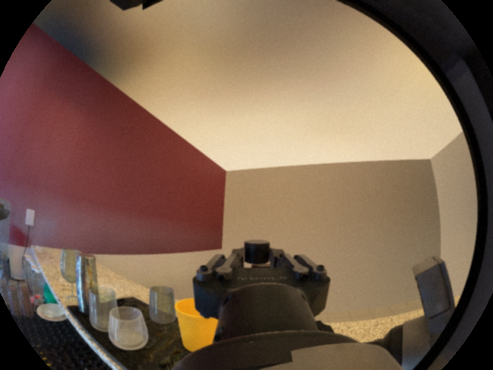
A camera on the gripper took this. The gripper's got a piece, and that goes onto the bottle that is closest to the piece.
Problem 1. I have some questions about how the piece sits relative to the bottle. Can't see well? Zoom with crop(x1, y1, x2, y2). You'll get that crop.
crop(200, 210, 300, 310)
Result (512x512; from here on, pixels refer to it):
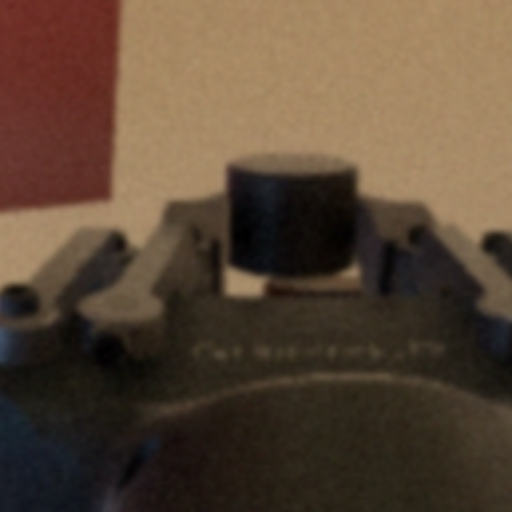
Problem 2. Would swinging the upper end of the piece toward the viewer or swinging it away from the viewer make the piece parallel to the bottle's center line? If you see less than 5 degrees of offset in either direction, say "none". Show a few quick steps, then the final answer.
If it were straight, the piece would be seen about 82° from end-on
It's seen about 74° from end-on
Its upper end leans 82 - 74 = 8° toward the viewer, so its lower end points away from the viewer
Answer: Away
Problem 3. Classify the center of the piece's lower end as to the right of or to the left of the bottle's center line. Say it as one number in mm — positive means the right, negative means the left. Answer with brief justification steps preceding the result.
Lower end at x=290, y=260, bottle at x=321, y=282
Gap along the axis ≈ 6.0 mm
Pushed straight on, it lands at x=289, y=284
Its miss has a component of 31.8 px to the left
Scale that way ≈ 4.21 px/mm
Offset = 31.8 / 4.21 = 7.6 mm
Answer: -7.6
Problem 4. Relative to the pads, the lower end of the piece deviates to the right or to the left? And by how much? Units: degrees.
0 degrees
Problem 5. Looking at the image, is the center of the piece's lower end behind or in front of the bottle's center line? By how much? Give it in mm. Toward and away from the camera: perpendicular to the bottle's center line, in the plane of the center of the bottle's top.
Can't tell exactly from this view: probably between 17.0 mm in front and 8.0 mm behind. I'd look again from closer, or from another side.
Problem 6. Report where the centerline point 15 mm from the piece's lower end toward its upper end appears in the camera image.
x=292, y=200
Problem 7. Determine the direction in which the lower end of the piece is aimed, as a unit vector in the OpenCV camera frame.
[-0.02, 0.99, -0.13]
